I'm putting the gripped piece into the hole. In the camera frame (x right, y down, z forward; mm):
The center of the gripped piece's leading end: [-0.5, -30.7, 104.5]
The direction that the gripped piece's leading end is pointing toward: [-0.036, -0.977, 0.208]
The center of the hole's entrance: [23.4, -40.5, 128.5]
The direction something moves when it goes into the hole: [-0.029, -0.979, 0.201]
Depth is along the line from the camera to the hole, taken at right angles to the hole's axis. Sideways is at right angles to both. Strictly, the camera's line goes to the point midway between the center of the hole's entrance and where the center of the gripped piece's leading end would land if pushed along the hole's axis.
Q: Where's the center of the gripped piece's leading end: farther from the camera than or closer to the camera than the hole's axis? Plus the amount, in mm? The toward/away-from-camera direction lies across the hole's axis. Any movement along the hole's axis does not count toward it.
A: closer, 24 mm
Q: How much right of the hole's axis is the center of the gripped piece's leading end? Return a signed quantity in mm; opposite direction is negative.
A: -21
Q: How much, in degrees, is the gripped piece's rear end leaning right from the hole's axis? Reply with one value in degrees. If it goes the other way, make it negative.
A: 0
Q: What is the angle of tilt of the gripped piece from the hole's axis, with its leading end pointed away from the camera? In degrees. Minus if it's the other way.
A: 0
